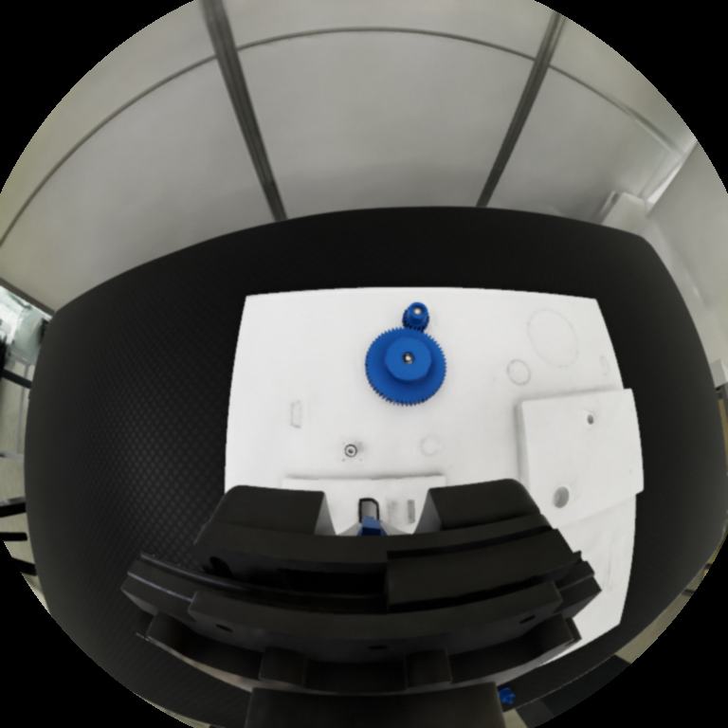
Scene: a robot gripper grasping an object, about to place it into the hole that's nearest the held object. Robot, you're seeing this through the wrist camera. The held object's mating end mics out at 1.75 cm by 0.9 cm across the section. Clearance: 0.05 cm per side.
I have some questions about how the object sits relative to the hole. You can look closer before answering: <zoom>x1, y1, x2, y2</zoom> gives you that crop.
<zoom>330, 490, 430, 590</zoom>
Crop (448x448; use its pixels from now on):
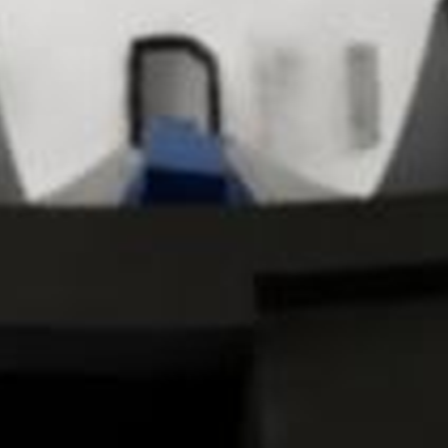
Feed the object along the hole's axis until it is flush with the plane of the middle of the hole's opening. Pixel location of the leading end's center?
(179, 149)
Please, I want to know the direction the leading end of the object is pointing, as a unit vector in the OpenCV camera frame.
[0.01, 0.22, 0.98]
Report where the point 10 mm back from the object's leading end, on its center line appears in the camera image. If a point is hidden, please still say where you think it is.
(180, 201)
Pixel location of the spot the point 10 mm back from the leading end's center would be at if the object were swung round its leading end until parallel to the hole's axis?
(178, 192)
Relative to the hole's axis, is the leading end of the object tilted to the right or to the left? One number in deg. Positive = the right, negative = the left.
-0.9
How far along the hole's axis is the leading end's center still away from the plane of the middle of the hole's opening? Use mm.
Unclear when looking along the axis: probably 11 to 32 mm. A side view would settle it.
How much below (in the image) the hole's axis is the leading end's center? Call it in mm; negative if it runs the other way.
6.9
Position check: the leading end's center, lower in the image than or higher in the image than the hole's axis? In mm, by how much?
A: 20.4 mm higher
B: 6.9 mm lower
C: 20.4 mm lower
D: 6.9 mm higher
B
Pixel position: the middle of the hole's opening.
(176, 107)
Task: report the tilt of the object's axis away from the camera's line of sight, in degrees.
21.5°
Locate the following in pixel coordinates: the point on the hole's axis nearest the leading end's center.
(175, 129)
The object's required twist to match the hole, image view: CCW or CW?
CCW
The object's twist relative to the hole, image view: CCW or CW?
CW
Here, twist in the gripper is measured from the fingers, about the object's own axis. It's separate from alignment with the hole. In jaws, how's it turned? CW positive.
+8.0°
